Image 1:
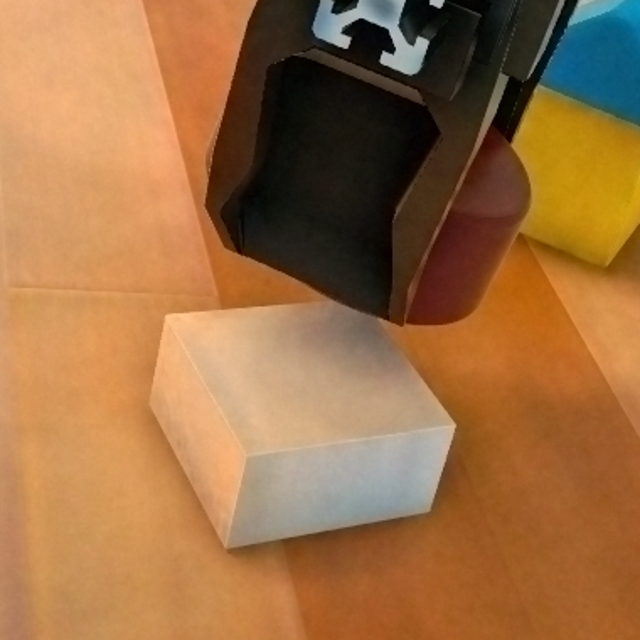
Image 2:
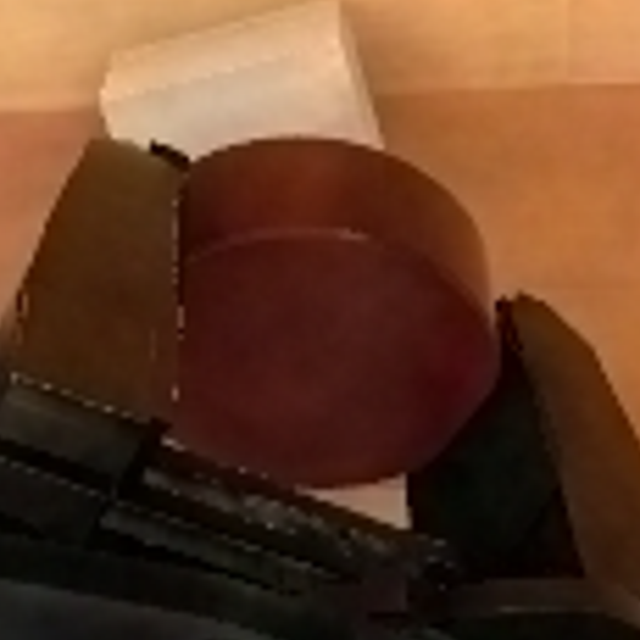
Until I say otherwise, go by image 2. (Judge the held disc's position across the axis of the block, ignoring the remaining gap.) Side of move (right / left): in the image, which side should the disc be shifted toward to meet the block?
Left

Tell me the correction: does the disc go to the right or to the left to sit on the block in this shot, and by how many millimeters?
To the left, 6.7 millimeters

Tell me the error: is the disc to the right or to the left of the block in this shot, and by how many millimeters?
To the right, 6.7 millimeters

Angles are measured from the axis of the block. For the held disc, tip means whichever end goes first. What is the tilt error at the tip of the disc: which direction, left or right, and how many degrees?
Right, 2°

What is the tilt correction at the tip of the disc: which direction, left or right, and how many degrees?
Left, 2°

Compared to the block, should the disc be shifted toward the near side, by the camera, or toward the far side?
Toward the near side, 1.6 mm.

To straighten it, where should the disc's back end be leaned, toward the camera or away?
It should be leaned toward the camera.

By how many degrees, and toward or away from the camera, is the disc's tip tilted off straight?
16 degrees, toward the camera.
